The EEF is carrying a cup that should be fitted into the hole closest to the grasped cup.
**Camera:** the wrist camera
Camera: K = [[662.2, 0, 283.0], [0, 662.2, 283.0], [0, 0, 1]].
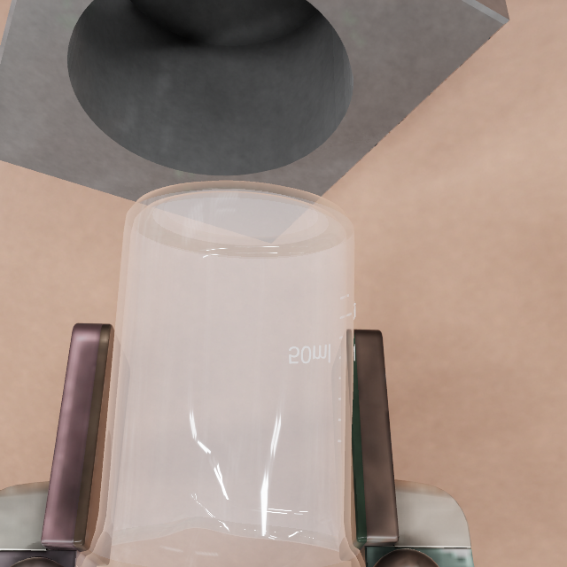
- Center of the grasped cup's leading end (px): (241, 213)
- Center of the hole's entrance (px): (212, 89)
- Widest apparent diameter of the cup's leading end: 215 px
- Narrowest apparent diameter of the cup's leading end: 66 px
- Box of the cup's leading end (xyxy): [133, 174, 348, 241]
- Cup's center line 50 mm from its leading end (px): (227, 482)
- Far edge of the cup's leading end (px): (237, 241)
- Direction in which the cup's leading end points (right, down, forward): [0.04, -0.98, 0.20]
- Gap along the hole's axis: 11.4 mm
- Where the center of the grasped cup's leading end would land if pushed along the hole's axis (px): (244, 166)
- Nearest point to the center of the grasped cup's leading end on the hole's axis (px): (208, 140)

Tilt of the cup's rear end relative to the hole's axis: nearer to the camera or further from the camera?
Further

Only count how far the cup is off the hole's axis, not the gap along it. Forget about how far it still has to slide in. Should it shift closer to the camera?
Yes

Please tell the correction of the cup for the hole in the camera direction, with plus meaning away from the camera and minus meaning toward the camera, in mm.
-20.4 mm
